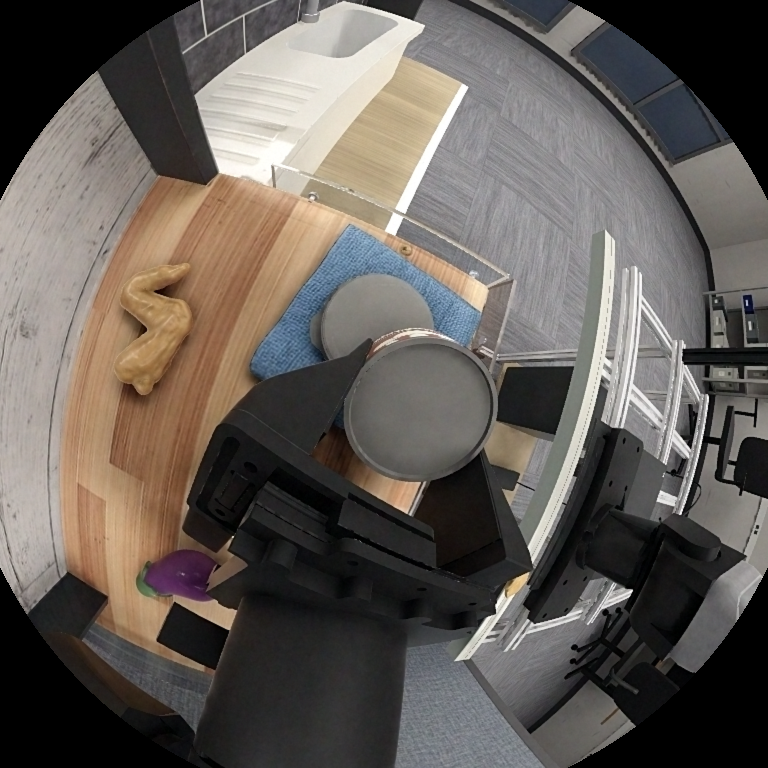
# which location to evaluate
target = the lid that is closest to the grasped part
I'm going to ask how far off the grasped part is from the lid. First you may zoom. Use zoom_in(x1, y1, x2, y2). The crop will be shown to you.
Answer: zoom_in(220, 240, 560, 580)
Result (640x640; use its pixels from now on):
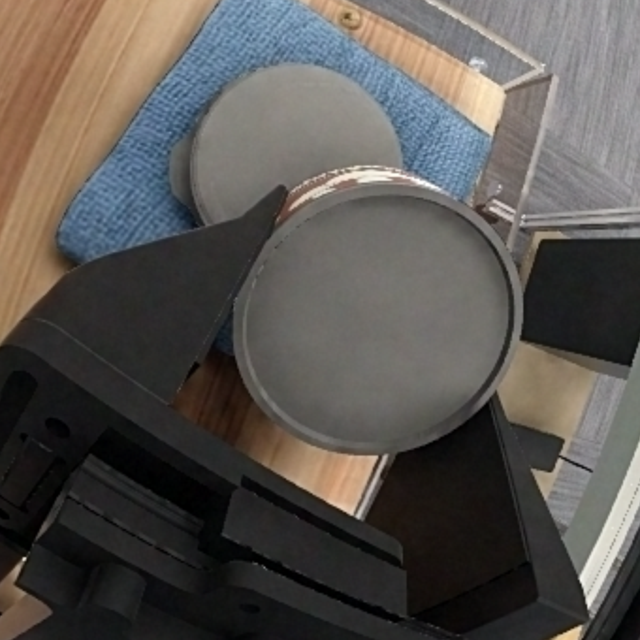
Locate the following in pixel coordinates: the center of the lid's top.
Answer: x=304, y=167
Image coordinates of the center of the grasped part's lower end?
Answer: x=362, y=286
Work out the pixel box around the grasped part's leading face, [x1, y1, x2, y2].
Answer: [239, 163, 478, 393]
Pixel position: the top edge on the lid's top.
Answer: x=289, y=61
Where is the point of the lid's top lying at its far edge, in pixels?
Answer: x=404, y=157
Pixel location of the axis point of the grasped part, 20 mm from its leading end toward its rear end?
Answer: x=376, y=315
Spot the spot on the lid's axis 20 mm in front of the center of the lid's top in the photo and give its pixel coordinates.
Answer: x=325, y=155
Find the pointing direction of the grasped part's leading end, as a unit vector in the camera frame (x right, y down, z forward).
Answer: [-0.06, -0.31, 0.95]
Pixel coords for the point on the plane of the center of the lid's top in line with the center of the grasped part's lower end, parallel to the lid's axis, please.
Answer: x=346, y=283
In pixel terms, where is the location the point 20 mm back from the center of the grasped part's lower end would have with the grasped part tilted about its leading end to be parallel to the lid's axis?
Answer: x=393, y=292
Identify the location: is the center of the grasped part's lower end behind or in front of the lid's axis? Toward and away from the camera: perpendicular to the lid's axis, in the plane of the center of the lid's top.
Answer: Behind
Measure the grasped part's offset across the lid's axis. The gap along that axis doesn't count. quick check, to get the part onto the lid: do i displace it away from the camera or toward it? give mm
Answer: toward the camera, 7.8 mm
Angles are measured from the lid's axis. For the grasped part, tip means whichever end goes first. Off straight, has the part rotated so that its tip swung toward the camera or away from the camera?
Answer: Away from the camera
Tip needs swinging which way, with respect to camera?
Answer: Toward the camera.
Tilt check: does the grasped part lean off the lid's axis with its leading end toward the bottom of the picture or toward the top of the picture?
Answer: Up
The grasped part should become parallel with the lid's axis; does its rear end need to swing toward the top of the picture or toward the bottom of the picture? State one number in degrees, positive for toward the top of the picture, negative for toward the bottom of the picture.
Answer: 13.8
